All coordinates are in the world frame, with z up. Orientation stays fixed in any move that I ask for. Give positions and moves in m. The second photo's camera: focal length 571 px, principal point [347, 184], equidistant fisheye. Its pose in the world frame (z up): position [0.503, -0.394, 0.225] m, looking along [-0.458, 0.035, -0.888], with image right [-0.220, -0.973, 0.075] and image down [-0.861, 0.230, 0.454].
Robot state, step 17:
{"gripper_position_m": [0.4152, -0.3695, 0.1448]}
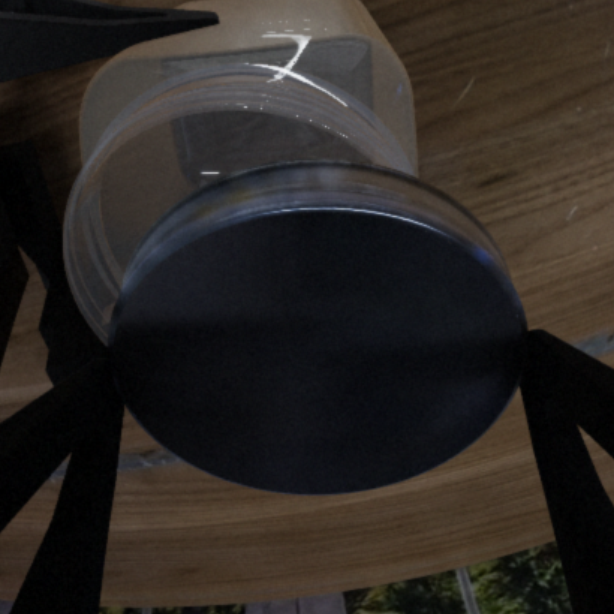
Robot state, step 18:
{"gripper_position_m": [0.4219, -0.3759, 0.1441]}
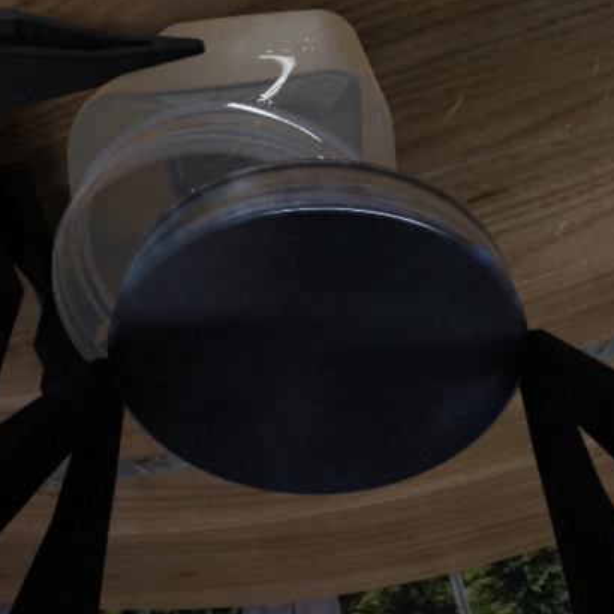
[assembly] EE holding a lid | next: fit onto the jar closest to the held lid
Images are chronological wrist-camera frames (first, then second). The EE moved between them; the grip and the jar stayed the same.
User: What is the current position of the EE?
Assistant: [0.4219, -0.3759, 0.1441]
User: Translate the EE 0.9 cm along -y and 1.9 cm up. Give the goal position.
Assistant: [0.4219, -0.3849, 0.1631]
